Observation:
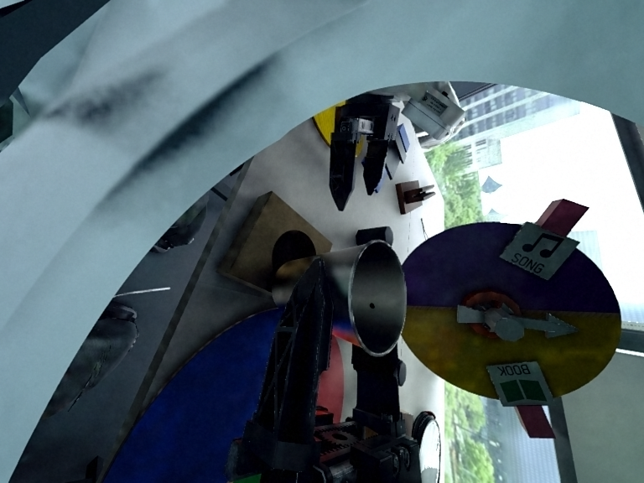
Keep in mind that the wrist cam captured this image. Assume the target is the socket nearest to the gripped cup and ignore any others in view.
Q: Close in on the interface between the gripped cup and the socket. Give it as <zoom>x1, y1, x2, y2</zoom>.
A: <zoom>260, 180, 480, 400</zoom>
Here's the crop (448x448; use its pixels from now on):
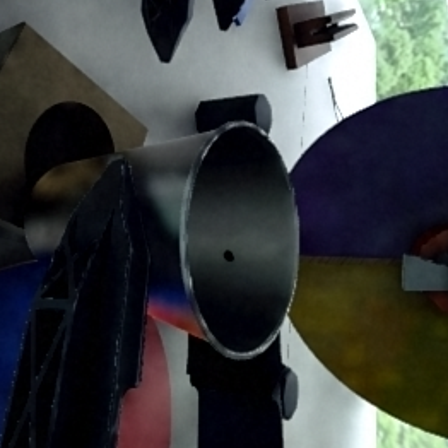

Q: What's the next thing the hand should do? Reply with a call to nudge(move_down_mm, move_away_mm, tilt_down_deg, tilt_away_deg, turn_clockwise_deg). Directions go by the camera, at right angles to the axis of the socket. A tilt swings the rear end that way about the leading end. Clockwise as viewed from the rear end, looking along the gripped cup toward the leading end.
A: nudge(-24.4, 2.5, 2, 3, 0)

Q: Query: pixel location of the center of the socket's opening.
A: (74, 158)

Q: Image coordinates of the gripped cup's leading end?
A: (70, 216)

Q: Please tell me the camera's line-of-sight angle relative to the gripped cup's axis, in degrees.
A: 37

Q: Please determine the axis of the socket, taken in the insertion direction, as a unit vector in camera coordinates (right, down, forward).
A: [-0.74, 0.08, 0.67]

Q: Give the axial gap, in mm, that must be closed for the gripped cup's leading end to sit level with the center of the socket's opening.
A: 3 mm

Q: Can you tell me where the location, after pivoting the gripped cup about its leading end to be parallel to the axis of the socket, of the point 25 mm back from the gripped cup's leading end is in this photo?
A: (113, 222)

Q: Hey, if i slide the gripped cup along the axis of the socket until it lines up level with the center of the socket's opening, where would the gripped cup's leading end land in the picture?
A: (66, 215)

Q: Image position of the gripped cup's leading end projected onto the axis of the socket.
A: (79, 158)

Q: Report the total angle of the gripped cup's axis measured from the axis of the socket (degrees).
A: 4
